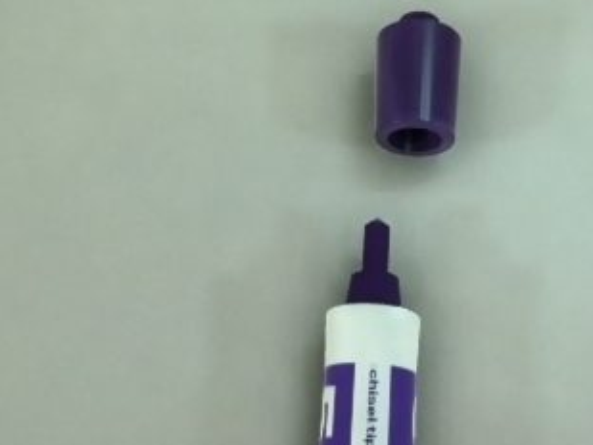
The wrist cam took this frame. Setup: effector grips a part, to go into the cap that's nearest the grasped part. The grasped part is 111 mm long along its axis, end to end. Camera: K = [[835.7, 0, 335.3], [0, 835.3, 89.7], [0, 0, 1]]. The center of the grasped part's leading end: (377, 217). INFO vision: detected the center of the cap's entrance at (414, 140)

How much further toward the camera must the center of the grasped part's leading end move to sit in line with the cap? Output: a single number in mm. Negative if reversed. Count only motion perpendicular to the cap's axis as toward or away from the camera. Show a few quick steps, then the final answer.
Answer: Leading end at (377, 217), cap at (414, 140)
Gap along the axis ≈ 17.3 mm
Pushed straight in, it lands at (382, 136)
Its miss has a component of 1.4 px toward the camera
Scale that way ≈ 2.17 px/mm
Offset = 1.4 / 2.17 = 0.6 mm
Answer: -0.6

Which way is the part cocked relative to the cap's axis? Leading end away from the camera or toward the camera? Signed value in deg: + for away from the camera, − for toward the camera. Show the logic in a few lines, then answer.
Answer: Leading end at (377, 217)
30 mm back along its center line: (370, 377)
If it were straight, that would be at (367, 377)
The difference has a component of 0.1 px away from the camera
At about 1.1 px/mm, that's 0.1 / 1.1 = 0.1 mm
Its back end leans asin(0.1 / 30) = 0° that way
Answer: 0

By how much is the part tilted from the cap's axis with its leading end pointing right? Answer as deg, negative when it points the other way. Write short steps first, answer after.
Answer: Leading end at (377, 217)
30 mm back along its center line: (370, 377)
If it were straight, that would be at (367, 377)
The difference has a component of 2.5 px right
At about 5.68 px/mm, that's 2.5 / 5.68 = 0.4 mm
Its back end leans asin(0.4 / 30) = 1° that way, so its leading end points left
Answer: -1

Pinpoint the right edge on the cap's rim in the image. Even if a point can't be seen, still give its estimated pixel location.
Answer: (442, 141)

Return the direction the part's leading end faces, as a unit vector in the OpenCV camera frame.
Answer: [0.07, -0.87, 0.49]
